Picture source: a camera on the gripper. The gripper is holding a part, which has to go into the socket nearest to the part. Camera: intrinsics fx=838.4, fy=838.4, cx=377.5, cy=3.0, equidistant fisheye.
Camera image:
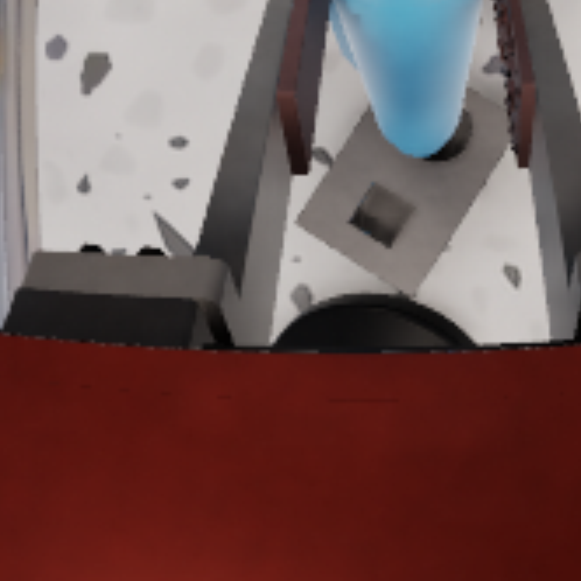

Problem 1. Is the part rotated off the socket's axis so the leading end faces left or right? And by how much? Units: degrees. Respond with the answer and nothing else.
0 degrees

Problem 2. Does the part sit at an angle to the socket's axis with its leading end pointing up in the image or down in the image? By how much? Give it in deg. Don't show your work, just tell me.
Down, 11 degrees

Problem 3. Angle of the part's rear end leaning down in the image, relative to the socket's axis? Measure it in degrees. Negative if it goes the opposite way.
-11

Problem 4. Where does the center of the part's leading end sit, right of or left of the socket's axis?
Left

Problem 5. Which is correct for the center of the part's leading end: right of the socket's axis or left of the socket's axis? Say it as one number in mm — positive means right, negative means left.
-6.7
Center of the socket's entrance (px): (437, 127)
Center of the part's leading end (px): (419, 127)
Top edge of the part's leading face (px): (419, 98)
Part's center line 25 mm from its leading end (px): (417, 109)
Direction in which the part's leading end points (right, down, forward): [0.07, 0.40, 0.92]

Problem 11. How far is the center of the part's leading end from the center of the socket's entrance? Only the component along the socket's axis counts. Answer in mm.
Can't tell exactly when looking along the axis: about 0 to 30 mm. A look from the side would settle it.
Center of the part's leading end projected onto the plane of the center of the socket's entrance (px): (419, 128)
